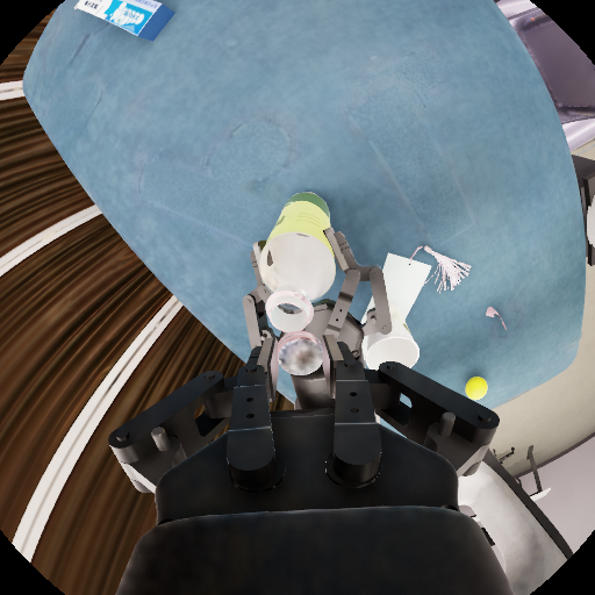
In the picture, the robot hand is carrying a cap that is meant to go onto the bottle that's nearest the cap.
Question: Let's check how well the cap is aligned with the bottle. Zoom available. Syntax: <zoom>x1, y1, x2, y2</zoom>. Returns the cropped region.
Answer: <zoom>250, 280, 370, 400</zoom>
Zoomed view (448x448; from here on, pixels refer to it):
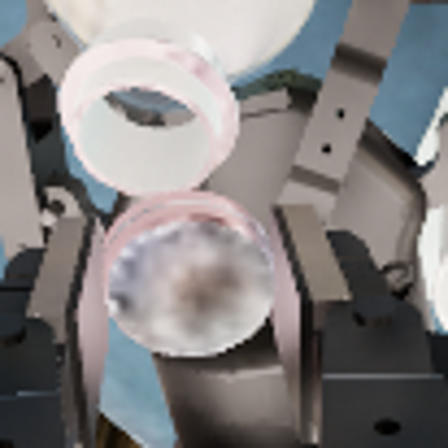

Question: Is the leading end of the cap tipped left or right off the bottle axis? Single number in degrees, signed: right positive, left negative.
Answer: -7.0

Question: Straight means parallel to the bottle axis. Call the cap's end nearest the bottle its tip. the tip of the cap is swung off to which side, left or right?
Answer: left

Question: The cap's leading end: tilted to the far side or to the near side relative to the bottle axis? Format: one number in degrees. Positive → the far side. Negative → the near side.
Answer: 13.4

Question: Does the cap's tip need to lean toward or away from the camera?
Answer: It needs to lean toward the camera.

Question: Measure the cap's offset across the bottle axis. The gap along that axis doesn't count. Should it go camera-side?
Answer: Yes.
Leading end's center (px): [186, 263]
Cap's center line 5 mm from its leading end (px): [187, 280]
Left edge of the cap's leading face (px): [101, 248]
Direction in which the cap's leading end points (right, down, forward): [-0.01, -0.38, 0.93]
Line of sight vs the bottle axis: 39.8 degrees
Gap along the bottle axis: 10.7 mm
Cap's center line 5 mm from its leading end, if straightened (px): [182, 285]
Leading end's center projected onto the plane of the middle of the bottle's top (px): [195, 220]
